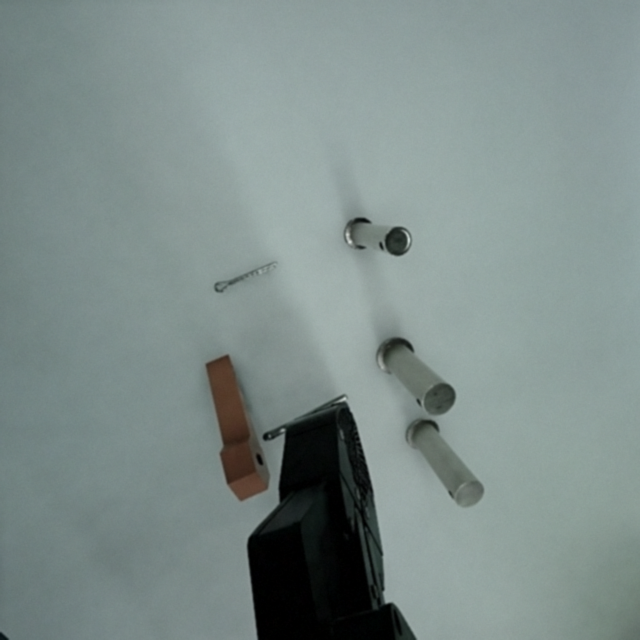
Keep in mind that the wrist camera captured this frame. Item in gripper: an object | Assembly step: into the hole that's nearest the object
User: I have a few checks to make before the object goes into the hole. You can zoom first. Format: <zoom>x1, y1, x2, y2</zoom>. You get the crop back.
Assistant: <zoom>220, 400, 320, 500</zoom>
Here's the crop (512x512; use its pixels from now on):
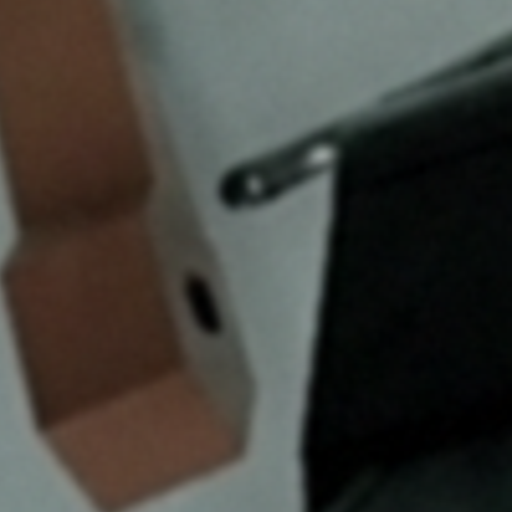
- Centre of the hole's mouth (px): (202, 302)
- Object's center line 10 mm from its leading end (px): (303, 158)
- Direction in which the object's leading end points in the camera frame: [-0.90, 0.44, -0.07]

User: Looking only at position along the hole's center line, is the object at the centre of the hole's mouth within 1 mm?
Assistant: No
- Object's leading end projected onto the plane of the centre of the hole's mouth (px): (177, 219)

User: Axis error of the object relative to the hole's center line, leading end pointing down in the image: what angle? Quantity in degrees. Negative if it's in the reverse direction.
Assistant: 3.2

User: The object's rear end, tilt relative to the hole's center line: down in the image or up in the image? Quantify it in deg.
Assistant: Up, 3.2°

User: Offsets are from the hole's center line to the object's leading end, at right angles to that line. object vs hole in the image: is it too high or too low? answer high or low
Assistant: high

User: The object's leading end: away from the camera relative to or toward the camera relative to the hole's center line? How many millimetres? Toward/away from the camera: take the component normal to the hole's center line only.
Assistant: Hard to tell from this view: probably between 1.0 mm toward and 10.0 mm away. I'd look again from closer, or from another side.
